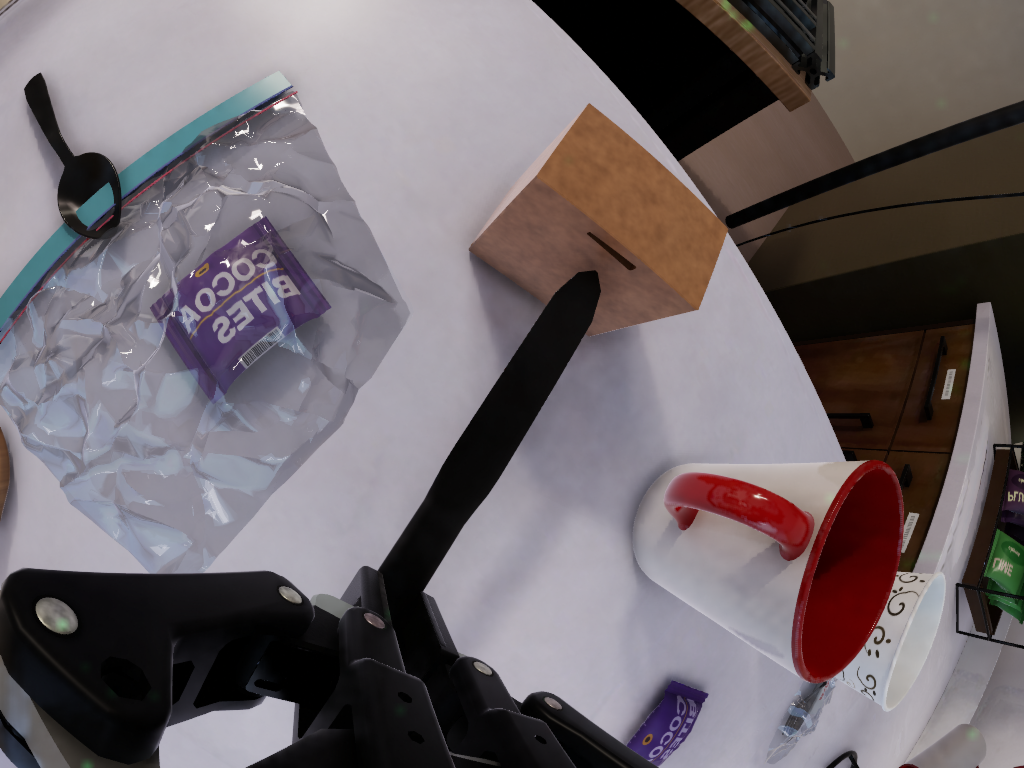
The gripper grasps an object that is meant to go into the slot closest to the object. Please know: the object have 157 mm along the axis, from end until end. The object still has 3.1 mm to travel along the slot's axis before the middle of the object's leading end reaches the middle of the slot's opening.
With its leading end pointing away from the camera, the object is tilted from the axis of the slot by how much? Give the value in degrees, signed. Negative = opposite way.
-1

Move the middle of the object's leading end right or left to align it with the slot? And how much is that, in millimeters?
1 mm right

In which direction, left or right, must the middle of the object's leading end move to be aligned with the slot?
right

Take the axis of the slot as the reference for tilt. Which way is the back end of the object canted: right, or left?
It's canted left.

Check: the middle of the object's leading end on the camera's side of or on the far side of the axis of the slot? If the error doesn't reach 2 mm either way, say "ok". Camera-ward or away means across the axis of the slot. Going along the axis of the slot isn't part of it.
far side

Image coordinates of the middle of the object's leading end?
[596, 271]

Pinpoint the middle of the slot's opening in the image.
[610, 251]

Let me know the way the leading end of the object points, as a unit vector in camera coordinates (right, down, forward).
[0.53, -0.82, 0.20]

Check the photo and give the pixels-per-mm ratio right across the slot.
3.2

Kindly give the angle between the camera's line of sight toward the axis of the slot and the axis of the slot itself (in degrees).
57

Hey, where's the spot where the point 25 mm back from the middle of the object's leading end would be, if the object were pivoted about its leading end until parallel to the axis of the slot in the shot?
[563, 332]

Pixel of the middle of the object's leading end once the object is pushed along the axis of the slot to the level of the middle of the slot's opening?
[600, 264]
